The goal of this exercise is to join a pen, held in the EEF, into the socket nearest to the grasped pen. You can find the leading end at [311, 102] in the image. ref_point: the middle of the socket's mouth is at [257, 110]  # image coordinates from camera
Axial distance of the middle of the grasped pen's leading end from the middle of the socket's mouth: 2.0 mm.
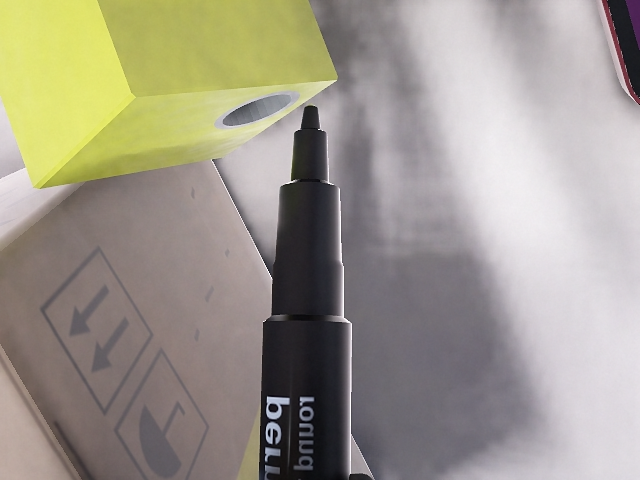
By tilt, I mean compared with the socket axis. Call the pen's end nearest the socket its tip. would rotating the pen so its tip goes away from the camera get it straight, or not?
no

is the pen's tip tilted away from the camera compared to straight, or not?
yes

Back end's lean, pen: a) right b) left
b

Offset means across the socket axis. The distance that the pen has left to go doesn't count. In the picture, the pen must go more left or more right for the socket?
More left

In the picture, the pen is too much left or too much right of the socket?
Too much right

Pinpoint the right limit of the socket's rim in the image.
[292, 97]

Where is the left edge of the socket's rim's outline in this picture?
[222, 123]

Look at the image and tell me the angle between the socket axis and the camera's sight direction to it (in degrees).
75.3

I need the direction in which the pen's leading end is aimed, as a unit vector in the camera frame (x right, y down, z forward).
[0.01, -0.99, 0.17]

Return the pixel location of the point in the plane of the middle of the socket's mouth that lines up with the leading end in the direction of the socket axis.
[306, 91]

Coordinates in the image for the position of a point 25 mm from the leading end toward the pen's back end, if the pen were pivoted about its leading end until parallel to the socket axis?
[364, 240]
